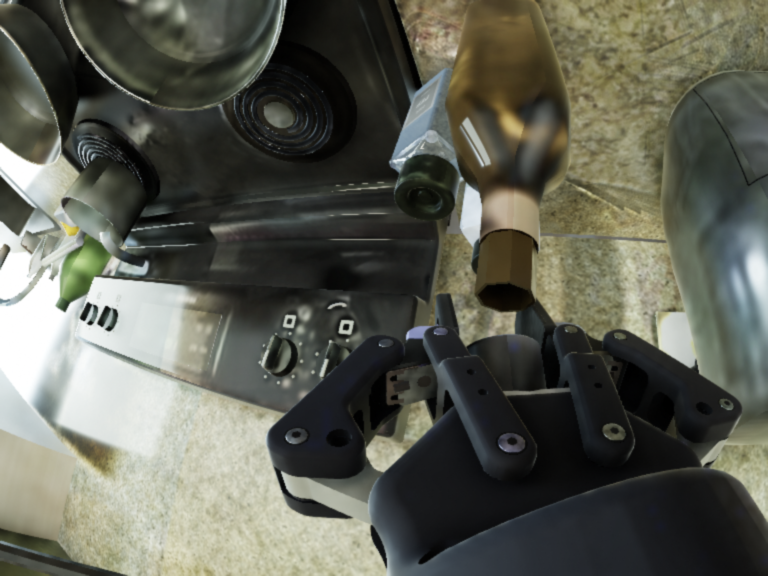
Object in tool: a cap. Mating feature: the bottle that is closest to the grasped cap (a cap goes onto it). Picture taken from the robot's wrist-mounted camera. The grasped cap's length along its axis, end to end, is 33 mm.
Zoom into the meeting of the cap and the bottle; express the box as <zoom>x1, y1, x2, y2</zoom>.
<zoom>410, 250, 590, 430</zoom>
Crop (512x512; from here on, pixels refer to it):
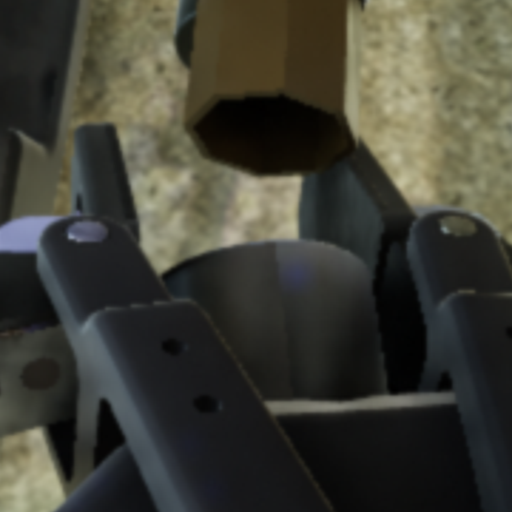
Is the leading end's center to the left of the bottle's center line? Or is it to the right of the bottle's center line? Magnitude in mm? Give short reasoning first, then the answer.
Leading end at (256,286), bottle at (271,136)
Gap along the axis ≈ 23.1 mm
Pushed straight on, it lands at (271,137)
Its miss has a component of 0.1 px left
Scale that way ≈ 6.9 px/mm
Offset = 0.1 / 6.9 = 0.0 mm
So: 0.0 mm
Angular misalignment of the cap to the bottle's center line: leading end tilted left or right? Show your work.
Leading end at (256,286)
10 mm back along its center line: (263,357)
If it were straight, that would be at (247,357)
The difference has a component of 15.7 px right
At about 7.62 px/mm, that's 15.7 / 7.62 = 2.1 mm
Its tail end leans asin(2.1 / 10) = 12° that way, so its leading end points left
So: left
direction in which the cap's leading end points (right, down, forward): [0.04, -0.83, 0.56]
